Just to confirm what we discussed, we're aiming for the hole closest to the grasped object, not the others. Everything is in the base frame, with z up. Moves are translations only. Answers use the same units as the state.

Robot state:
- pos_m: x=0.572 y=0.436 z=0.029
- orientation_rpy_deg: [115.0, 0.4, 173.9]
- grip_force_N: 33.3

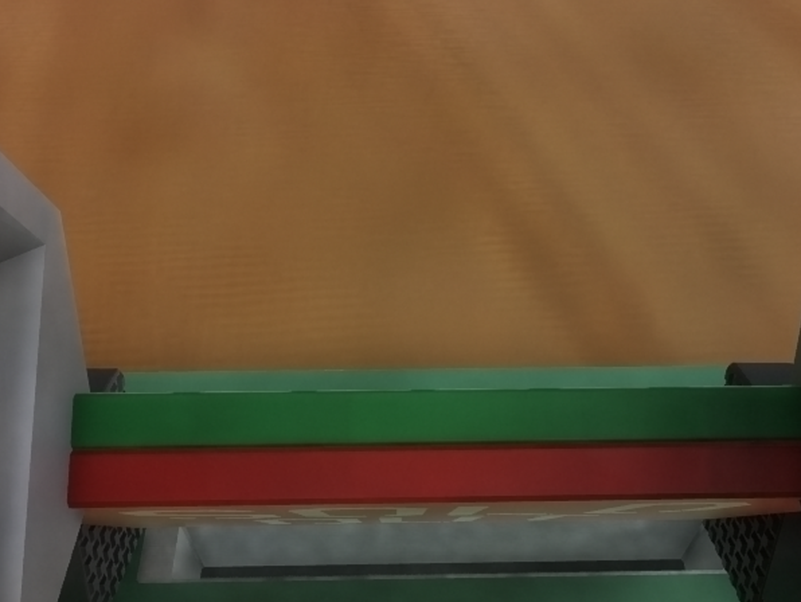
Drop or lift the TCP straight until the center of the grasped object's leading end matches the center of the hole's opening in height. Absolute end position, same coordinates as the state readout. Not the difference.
x=0.572 y=0.436 z=0.021
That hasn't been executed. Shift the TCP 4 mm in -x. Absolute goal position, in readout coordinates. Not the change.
x=0.568 y=0.436 z=0.029
